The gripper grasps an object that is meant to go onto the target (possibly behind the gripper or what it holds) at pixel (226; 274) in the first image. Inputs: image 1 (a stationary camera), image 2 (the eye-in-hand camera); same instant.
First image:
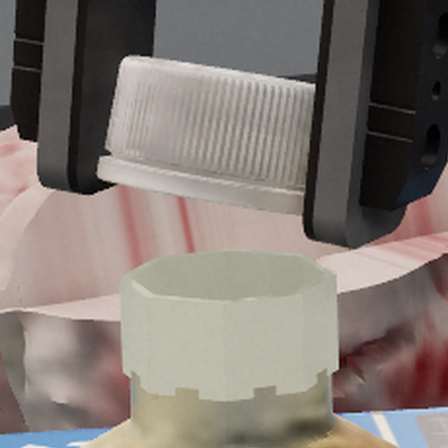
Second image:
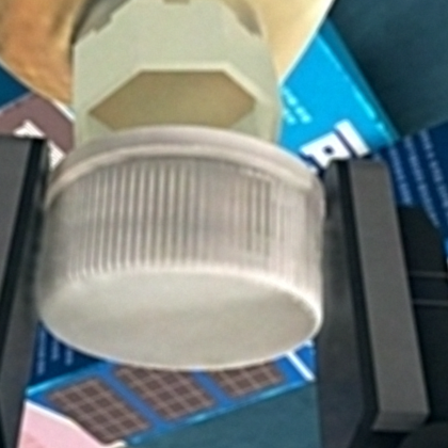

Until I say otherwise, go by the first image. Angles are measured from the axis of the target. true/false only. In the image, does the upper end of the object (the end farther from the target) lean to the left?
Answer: false
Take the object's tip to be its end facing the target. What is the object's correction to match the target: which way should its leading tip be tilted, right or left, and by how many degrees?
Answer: Right, 12 degrees
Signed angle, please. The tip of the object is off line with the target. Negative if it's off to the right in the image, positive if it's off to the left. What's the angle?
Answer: 12°
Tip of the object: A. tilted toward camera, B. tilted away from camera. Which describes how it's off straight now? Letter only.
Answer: A
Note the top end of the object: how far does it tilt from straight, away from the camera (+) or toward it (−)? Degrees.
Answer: 11°
